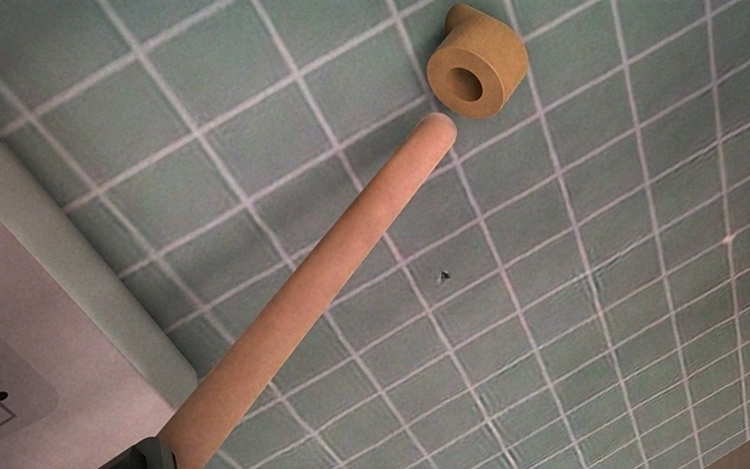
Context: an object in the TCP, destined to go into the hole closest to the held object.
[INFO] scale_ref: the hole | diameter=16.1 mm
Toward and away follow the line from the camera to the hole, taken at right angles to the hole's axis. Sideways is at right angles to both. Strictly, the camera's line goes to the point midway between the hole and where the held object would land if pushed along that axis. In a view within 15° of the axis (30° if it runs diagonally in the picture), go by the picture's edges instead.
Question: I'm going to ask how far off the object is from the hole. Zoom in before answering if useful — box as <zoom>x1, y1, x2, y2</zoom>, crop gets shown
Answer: <zoom>310, 20, 530, 240</zoom>
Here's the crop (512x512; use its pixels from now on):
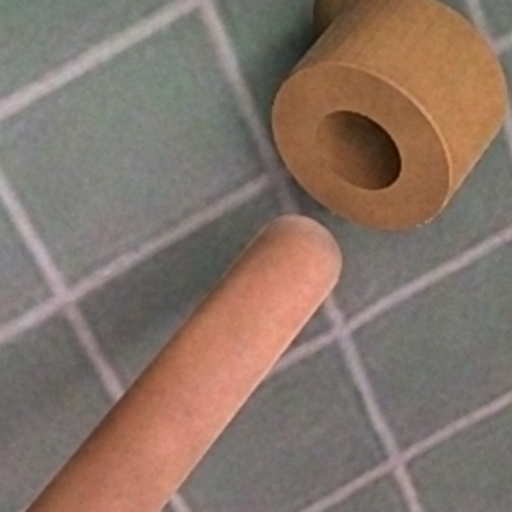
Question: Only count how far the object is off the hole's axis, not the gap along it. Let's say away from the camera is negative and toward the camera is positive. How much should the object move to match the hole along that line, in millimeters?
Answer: +7.9 mm
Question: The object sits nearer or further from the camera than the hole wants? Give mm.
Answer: Further, 7.9 mm.
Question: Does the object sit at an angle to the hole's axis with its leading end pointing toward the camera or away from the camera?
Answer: away
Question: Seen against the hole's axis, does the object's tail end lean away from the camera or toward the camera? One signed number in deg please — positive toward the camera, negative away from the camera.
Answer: 5.5
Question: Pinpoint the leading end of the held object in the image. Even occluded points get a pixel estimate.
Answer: (309, 243)
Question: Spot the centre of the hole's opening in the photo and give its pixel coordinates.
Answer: (358, 151)
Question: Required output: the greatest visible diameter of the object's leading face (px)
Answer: 79 px
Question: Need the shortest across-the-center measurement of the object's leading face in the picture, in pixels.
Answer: 55 px
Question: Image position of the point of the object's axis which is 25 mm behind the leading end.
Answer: (235, 334)
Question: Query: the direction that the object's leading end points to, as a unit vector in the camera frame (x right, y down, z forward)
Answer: [0.52, -0.67, 0.52]
